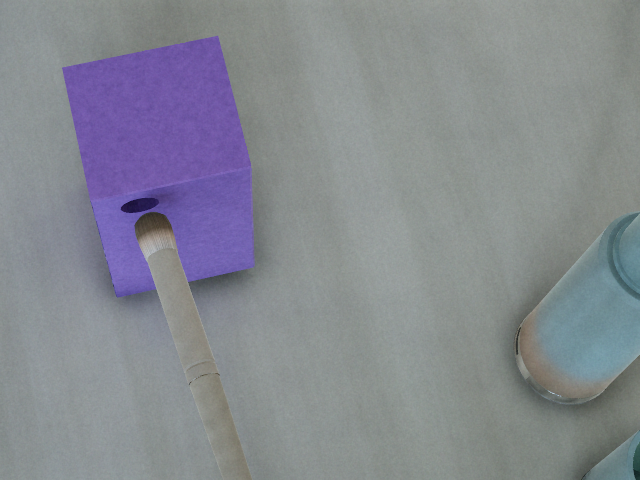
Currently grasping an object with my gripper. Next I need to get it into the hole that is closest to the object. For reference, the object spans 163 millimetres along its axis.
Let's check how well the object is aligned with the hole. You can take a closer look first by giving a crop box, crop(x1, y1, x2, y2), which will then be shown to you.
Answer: crop(40, 130, 240, 330)
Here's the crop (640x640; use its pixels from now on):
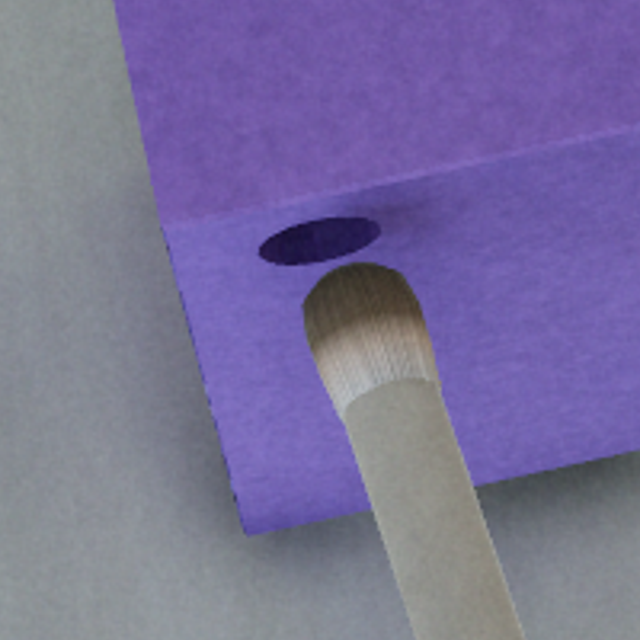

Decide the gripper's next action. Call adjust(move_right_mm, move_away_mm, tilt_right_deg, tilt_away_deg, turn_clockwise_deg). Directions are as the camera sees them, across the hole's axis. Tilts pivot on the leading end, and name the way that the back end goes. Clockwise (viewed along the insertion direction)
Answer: adjust(-1.7, 6.3, -5, 3, 0)
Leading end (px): x=346, y=272
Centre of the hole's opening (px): x=319, y=241
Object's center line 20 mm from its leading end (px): x=415, y=474
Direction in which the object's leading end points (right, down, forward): [-0.33, -0.86, 0.39]
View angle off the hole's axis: 66°
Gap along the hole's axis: 6.2 mm
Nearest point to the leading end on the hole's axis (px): x=333, y=305
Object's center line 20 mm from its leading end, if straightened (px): x=394, y=484
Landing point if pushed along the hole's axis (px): x=332, y=208
